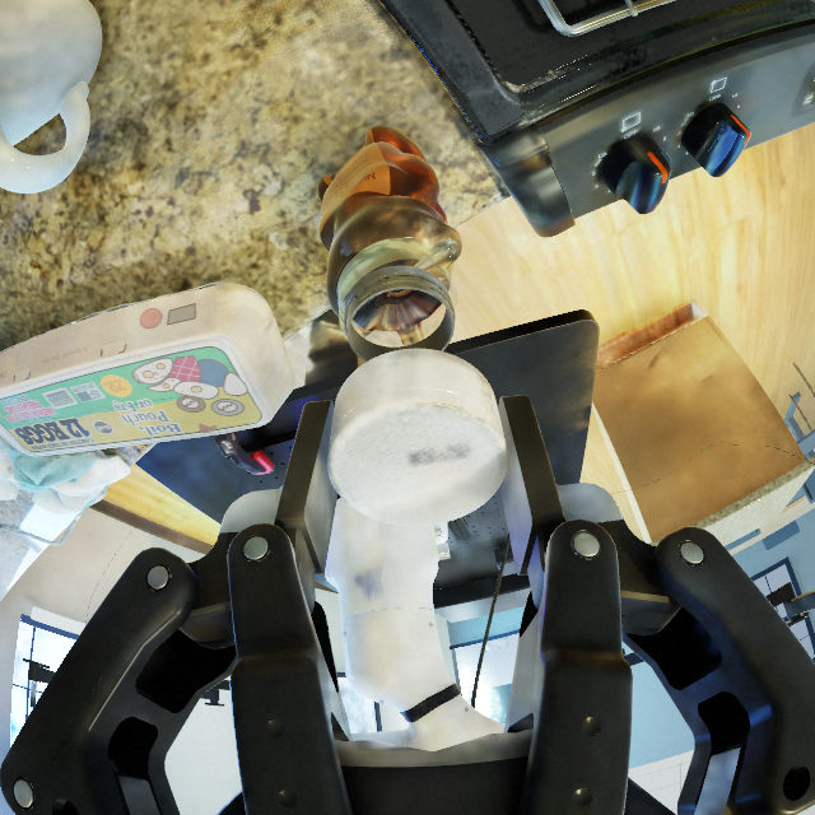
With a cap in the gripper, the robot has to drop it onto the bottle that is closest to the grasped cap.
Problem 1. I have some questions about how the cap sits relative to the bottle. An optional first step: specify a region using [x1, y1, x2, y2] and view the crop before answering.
[170, 200, 540, 570]
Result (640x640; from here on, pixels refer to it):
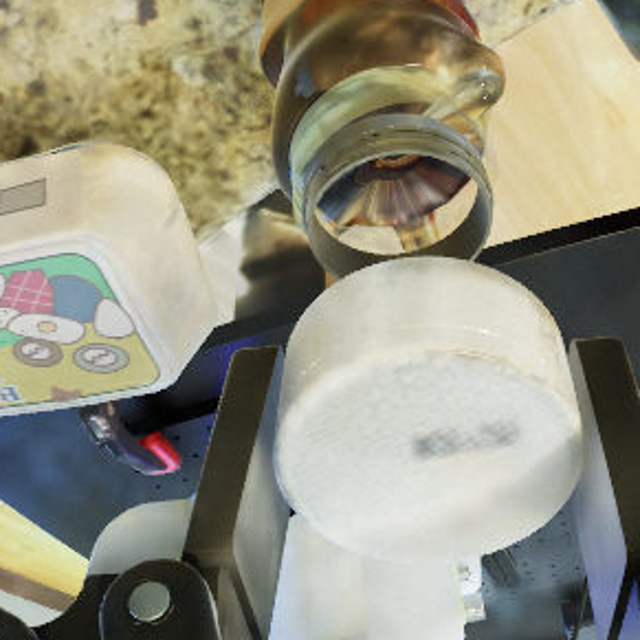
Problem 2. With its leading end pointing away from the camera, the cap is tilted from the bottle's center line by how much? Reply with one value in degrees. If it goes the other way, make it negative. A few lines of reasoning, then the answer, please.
If it were straight, the cap would be seen about 53° from end-on
It's seen about 39° from end-on
Its back end leans 53 - 39 = 14° closer to the camera, so its leading end points farther from the camera
Final answer: +14
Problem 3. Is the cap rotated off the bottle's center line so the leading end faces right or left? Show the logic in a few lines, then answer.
Leading end at (425, 378)
10 mm back along its center line: (427, 425)
If it were straight, that would be at (434, 435)
The difference has a component of 5.3 px left
At about 7.38 px/mm, that's 5.3 / 7.38 = 0.7 mm
Its back end leans asin(0.7 / 10) = 4° that way, so its leading end points right
Final answer: right
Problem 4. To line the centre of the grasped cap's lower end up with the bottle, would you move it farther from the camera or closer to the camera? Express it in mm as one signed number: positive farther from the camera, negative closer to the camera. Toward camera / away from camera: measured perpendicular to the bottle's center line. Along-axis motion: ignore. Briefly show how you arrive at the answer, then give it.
Leading end at (425, 378), bottle at (400, 227)
Gap along the axis ≈ 33.5 mm
Pushed straight on, it lands at (401, 228)
Its miss has a component of 1.1 px farther from the camera
Scale that way ≈ 4.3 px/mm
Offset = 1.1 / 4.3 = 0.3 mm
Final answer: -0.3
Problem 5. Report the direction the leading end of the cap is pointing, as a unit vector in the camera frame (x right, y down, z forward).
[-0.01, -0.61, 0.79]
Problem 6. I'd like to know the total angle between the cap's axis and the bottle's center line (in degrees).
14 degrees
